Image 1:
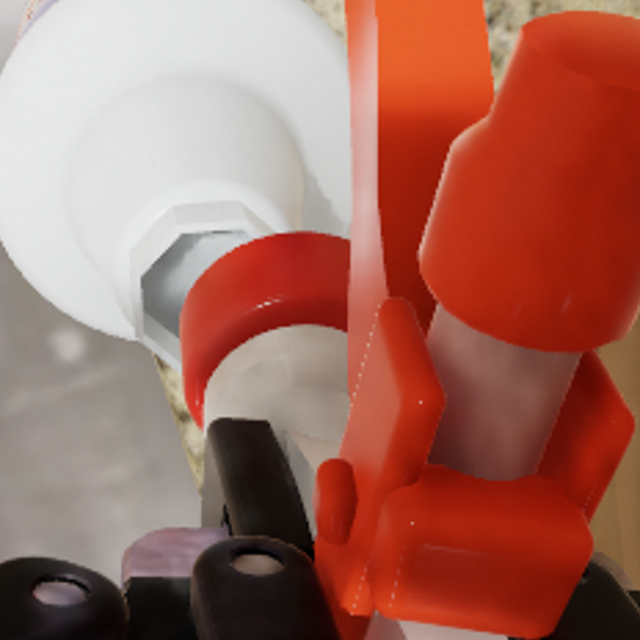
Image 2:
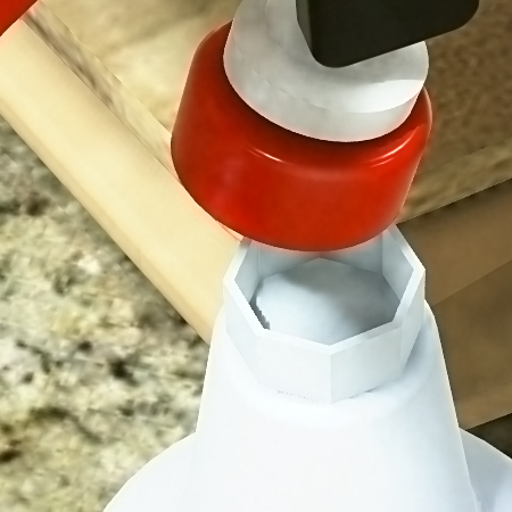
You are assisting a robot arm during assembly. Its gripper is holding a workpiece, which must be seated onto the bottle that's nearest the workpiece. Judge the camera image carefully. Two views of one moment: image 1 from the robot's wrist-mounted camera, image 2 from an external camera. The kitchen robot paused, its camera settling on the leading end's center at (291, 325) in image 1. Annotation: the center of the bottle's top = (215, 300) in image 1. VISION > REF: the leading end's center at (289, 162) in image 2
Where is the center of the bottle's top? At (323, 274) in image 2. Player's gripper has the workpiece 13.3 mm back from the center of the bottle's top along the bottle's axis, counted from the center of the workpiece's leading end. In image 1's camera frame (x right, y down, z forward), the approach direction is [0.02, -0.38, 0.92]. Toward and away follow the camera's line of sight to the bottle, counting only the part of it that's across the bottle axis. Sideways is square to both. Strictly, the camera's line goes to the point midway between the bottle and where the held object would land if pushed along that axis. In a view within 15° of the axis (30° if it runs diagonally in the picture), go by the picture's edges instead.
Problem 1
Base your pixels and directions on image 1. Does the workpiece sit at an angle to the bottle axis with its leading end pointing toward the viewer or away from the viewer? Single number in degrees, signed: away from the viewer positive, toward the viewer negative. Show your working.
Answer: If it were straight, the workpiece would be seen about 23° from end-on
It's seen about 37° from end-on
Its back end leans 37 - 23 = 14° away from the viewer, so its leading end points toward the viewer
Answer: -14
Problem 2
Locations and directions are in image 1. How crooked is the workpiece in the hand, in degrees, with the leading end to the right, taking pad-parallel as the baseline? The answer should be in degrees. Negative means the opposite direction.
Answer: 1
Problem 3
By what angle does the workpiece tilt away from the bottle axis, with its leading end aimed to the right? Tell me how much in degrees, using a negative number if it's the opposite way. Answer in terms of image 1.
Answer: 6
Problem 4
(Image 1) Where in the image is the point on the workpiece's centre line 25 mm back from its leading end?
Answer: (311, 436)
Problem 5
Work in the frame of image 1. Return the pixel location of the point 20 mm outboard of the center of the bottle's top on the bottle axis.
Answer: (228, 348)
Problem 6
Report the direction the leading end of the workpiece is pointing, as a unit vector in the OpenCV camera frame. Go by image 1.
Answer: [0.04, -0.61, 0.79]
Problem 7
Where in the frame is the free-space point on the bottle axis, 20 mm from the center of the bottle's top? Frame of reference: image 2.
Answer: (321, 179)
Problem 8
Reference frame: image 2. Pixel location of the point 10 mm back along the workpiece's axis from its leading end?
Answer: (306, 110)
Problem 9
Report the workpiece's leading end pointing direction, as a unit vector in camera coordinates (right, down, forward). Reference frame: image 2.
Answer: [-0.17, 0.66, 0.74]
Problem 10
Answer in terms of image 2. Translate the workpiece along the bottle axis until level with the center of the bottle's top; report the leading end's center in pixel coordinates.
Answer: (291, 225)
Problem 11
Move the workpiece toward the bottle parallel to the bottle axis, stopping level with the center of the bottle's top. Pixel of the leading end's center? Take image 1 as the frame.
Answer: (278, 295)
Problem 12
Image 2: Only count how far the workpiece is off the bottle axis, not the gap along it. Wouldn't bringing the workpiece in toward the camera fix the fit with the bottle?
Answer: Yes
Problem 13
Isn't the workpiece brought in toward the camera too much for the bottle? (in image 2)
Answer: No
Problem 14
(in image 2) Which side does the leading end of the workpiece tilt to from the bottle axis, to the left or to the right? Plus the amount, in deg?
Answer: 14° left
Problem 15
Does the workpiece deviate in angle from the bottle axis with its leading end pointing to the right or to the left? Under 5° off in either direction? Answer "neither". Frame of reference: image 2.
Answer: Left
